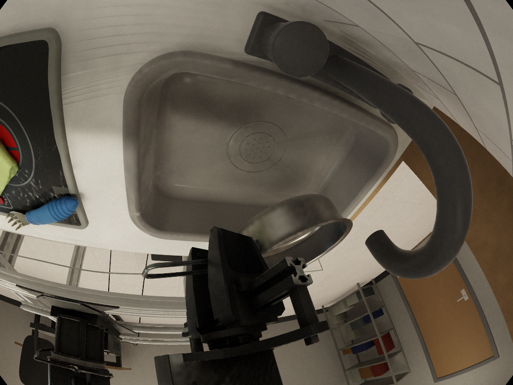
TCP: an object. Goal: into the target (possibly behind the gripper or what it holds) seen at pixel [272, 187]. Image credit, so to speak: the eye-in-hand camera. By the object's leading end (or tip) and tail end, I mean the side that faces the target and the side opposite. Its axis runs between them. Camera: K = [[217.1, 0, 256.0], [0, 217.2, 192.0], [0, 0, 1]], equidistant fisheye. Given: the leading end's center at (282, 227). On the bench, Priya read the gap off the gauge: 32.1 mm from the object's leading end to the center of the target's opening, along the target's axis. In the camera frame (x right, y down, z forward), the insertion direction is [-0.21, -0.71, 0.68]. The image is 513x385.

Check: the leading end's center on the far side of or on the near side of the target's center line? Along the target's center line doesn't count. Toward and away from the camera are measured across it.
Far side

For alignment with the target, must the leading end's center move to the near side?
Yes

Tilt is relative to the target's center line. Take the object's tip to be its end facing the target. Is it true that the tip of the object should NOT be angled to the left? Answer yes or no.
yes

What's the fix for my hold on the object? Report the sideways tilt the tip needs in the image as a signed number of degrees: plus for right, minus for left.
7°

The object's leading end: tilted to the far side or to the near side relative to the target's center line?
Near side

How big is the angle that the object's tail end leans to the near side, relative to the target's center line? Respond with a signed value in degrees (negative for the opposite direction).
-9
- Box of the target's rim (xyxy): [139, 60, 402, 239]
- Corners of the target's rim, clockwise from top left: (140, 60), (402, 142), (323, 239), (139, 234)
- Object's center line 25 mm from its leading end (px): (296, 253)
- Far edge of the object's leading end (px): (287, 242)
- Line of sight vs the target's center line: 47°
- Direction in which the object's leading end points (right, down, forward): [-0.36, -0.75, 0.56]
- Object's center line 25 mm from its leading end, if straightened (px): (291, 253)
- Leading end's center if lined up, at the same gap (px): (282, 216)
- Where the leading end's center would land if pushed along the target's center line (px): (272, 198)
